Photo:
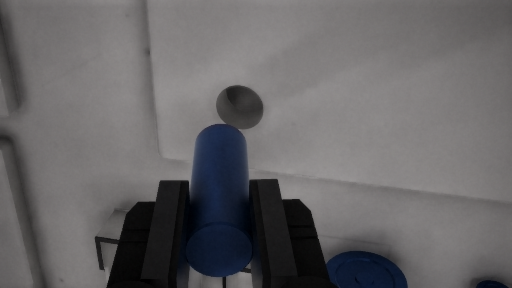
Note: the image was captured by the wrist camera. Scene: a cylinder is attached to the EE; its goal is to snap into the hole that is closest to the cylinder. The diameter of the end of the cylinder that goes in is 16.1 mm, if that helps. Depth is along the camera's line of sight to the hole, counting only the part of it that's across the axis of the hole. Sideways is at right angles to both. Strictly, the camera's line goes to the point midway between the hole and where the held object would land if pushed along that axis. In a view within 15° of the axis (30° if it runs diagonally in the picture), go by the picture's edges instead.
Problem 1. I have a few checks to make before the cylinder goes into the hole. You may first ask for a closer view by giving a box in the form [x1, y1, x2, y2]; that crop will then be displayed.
[100, 30, 340, 270]
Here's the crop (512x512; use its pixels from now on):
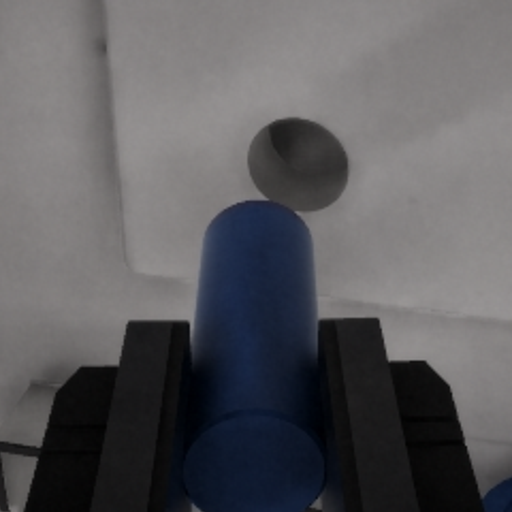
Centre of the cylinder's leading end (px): (257, 247)
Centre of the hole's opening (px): (297, 166)
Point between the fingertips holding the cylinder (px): (254, 421)
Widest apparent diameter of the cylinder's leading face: 111 px
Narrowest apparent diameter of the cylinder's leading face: 98 px
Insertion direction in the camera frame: [0.20, -0.48, 0.85]
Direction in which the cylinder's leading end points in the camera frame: [-0.06, -0.47, 0.88]
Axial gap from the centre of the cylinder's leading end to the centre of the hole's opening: 26.8 mm
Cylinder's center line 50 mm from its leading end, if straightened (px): (138, 472)
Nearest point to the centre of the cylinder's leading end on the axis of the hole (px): (255, 246)
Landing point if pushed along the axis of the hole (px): (300, 167)

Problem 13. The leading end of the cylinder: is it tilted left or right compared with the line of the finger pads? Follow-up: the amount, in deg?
0°

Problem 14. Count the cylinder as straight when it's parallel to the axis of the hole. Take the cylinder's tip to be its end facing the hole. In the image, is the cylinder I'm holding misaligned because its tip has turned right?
No

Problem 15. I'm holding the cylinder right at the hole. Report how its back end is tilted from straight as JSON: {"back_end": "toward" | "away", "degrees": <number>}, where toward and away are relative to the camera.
{"back_end": "toward", "degrees": 8}

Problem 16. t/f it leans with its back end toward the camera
true
